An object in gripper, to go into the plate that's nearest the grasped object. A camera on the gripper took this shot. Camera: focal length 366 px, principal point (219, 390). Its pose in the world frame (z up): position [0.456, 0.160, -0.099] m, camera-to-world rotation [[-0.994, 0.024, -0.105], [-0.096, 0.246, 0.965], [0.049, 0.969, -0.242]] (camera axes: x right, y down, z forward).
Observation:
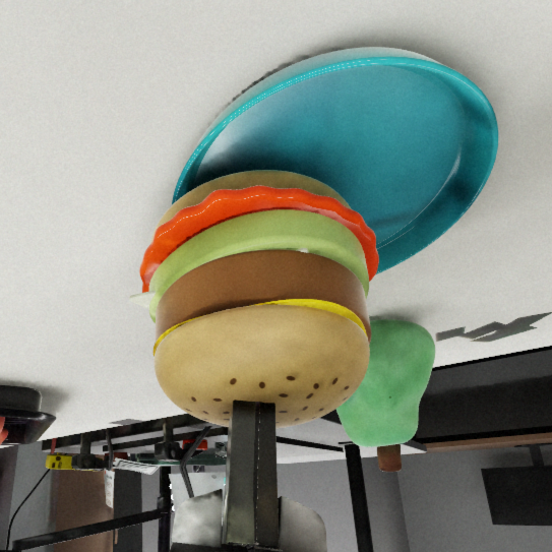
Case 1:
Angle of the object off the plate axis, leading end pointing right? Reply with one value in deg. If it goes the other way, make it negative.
0
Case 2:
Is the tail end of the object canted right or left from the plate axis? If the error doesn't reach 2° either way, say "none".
none
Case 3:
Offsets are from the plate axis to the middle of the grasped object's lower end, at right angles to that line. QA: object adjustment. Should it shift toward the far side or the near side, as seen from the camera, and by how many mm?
Near side, 2.3 mm
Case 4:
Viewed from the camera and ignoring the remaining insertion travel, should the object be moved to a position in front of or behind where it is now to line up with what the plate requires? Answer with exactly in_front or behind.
in_front
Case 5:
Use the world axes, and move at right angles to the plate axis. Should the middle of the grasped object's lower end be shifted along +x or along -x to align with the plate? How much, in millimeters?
-x, 22.3 mm
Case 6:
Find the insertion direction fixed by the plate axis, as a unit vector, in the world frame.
[0.00, 0.00, -1.00]
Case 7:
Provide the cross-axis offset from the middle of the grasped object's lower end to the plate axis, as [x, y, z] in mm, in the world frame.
[-22.3, -10.1, 0.0]
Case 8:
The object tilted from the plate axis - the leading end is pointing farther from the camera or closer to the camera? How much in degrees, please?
farther, 4°
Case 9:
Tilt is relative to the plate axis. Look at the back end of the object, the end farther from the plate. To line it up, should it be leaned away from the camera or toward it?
Away
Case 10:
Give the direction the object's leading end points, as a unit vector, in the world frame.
[-0.02, 0.06, -1.00]
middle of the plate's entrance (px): (318, 222)
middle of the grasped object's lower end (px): (249, 251)
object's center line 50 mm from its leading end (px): (258, 383)
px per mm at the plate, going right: 3.1
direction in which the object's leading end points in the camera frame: [-0.04, -0.95, 0.30]
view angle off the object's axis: 52°
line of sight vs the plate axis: 54°
